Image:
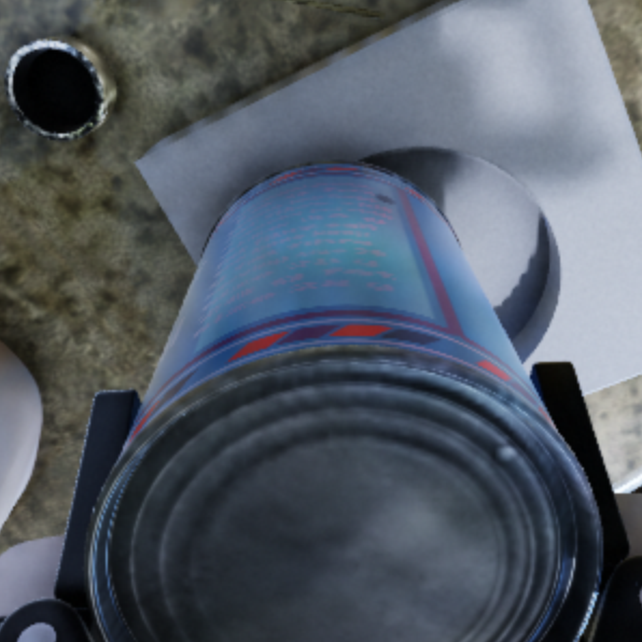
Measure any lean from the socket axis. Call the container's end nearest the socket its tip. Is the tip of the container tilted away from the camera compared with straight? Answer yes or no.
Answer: yes

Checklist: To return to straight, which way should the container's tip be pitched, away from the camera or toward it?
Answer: The tip should be pitched 2° toward the camera.

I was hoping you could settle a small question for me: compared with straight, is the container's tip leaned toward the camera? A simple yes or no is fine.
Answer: No

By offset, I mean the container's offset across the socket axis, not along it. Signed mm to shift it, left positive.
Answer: -24.0 mm

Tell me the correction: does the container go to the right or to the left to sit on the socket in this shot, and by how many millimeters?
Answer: To the right, 24.0 millimeters

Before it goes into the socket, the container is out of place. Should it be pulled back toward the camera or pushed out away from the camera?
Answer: Pulled back

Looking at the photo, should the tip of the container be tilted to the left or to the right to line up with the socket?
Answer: To the right.

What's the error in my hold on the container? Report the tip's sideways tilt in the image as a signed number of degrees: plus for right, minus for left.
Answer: -5°

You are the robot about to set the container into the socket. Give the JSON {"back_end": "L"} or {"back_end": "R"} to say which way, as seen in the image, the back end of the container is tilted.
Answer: {"back_end": "R"}
